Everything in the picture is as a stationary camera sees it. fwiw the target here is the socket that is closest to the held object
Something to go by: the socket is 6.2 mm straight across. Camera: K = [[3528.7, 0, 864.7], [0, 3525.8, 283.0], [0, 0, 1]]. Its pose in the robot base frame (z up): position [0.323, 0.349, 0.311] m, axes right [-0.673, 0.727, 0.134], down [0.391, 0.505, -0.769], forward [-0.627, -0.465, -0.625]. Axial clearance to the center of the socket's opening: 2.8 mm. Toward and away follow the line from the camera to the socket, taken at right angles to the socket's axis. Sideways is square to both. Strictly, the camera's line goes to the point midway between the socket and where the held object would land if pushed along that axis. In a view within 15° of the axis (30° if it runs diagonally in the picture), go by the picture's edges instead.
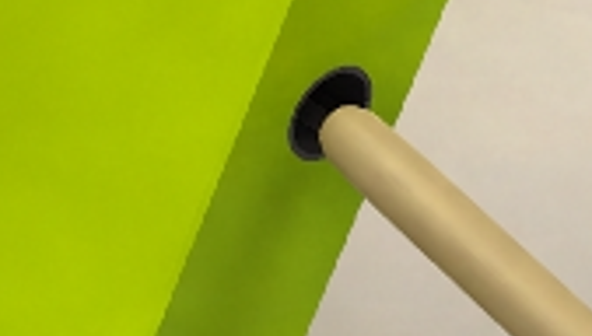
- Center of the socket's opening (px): (330, 113)
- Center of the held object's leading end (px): (338, 125)
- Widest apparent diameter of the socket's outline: 95 px
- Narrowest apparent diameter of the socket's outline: 57 px
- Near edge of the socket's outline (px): (307, 96)
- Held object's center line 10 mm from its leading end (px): (434, 215)
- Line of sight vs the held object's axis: 56°
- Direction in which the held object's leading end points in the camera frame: [-0.68, -0.59, 0.44]
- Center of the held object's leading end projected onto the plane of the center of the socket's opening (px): (310, 104)
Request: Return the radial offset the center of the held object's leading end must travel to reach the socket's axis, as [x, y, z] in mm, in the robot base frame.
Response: [-1.8, 0.0, -1.5]
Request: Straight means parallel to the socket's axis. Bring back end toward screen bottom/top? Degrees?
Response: Toward screen top, 6°
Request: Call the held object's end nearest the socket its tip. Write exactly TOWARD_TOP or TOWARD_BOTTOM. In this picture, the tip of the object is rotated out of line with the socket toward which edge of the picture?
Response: TOWARD_TOP
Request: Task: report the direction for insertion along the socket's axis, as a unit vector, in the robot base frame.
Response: [0.00, -1.00, 0.00]
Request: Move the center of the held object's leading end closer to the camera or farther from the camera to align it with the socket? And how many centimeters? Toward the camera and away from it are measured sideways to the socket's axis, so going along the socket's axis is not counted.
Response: 0.23 cm farther
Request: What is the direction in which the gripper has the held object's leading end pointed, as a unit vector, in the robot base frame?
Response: [-0.05, -0.99, 0.09]
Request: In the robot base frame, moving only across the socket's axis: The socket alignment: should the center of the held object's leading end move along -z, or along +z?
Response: -z
